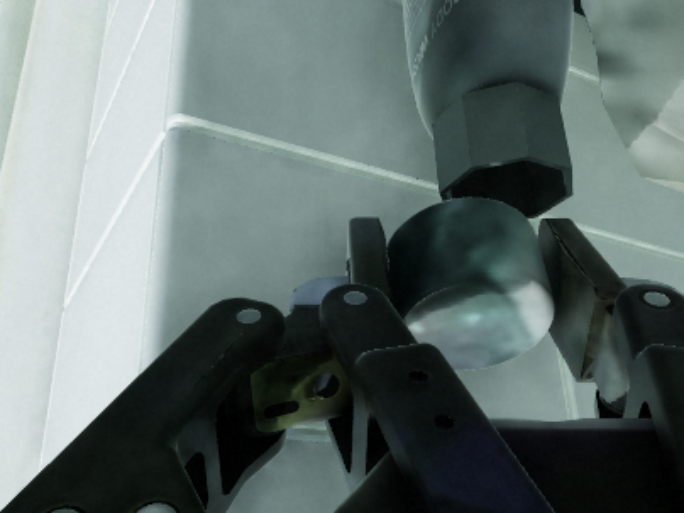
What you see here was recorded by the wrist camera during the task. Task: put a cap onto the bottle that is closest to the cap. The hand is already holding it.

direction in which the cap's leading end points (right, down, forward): [-0.01, -0.75, 0.66]
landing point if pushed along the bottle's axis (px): [454, 215]
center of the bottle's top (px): [507, 194]
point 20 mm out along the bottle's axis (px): [519, 273]
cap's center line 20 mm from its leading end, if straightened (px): [467, 328]
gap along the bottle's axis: 9.1 mm
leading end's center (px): [458, 248]
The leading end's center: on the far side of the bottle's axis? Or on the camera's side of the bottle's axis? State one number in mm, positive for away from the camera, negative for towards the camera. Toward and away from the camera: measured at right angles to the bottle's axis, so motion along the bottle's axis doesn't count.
6.8
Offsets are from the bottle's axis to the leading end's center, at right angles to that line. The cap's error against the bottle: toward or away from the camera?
Away
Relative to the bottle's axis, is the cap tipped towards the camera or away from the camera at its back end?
towards
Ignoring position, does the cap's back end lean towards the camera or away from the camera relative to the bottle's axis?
towards
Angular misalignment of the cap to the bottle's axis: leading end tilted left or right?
left
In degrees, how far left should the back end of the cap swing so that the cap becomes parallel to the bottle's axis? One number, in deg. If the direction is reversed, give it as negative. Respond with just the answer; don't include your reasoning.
4
